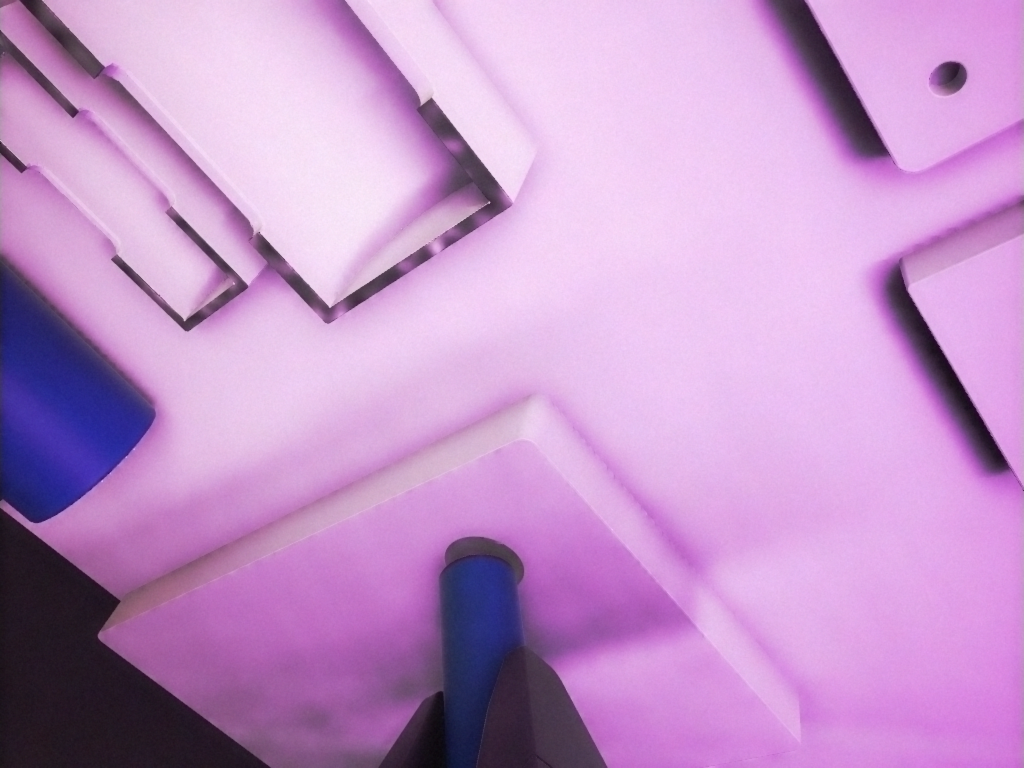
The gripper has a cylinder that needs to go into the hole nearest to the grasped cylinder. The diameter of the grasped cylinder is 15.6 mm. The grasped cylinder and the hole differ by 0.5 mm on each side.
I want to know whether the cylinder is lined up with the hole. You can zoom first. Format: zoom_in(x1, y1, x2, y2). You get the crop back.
zoom_in(320, 458, 630, 768)
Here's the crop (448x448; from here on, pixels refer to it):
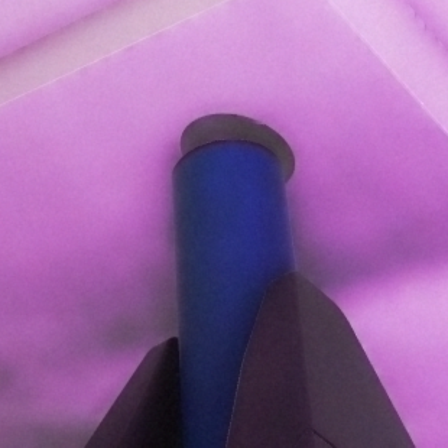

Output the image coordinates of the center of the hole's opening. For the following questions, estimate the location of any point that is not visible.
(236, 155)

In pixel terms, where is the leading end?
(227, 173)

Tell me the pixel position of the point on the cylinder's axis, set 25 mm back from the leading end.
(241, 333)

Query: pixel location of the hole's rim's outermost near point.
(248, 118)

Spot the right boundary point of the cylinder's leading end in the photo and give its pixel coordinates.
(281, 177)

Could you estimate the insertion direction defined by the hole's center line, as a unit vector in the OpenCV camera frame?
[0.21, -0.60, 0.77]

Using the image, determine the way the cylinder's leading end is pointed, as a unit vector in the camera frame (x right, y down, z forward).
[-0.10, -0.61, 0.79]

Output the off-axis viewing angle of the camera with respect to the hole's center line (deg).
51°

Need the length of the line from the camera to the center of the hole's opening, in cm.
18.3 cm

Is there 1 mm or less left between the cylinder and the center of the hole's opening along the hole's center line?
No

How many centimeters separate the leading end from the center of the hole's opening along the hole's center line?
0.59 cm

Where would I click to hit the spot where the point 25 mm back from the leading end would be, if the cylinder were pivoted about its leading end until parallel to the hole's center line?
(179, 330)

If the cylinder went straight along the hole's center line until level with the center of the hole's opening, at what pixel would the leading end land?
(236, 142)

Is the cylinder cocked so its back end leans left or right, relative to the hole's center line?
Right

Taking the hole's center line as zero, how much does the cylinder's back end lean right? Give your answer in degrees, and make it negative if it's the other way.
17

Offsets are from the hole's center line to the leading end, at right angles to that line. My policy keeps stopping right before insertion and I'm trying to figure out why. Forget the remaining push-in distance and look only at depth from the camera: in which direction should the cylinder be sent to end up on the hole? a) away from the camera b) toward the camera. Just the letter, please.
a

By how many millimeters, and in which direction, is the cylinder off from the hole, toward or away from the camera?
2.9 mm toward the camera

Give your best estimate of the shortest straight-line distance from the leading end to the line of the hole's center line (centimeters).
0.29 cm
